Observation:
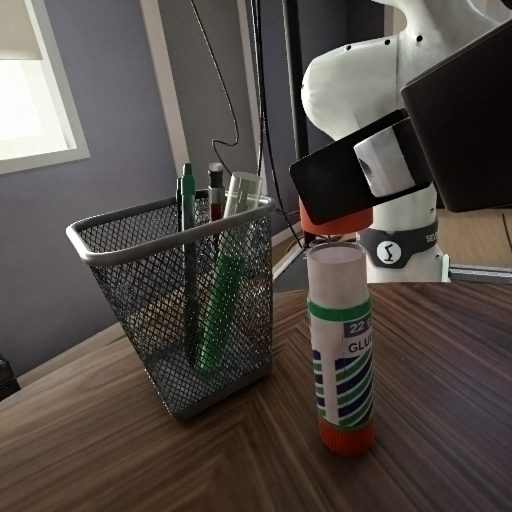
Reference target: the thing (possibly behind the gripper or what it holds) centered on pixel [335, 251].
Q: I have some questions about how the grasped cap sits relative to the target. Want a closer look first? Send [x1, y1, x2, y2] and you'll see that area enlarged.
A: [290, 180, 410, 300]
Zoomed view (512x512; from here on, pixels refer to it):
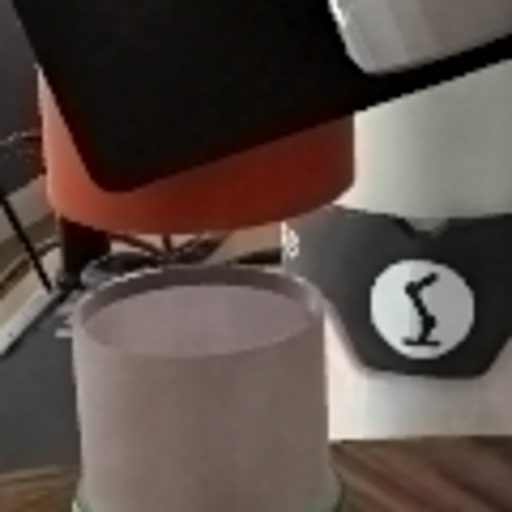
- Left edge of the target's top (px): (69, 313)
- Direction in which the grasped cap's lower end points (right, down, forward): [0.14, 0.92, 0.36]
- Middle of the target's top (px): (194, 306)
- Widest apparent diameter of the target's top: 254 px
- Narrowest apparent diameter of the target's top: 92 px
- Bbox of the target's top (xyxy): [70, 263, 324, 356]
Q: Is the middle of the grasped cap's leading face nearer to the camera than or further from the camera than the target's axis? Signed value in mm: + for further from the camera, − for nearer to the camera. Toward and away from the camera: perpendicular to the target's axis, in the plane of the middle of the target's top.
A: -4
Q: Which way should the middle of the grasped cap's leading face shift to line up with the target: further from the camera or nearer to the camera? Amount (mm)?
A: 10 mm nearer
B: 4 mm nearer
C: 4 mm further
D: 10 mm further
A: C
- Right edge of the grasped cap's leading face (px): (355, 174)
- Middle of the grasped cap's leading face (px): (199, 186)
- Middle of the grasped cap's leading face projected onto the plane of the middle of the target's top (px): (206, 322)
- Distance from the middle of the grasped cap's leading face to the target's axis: 4 mm
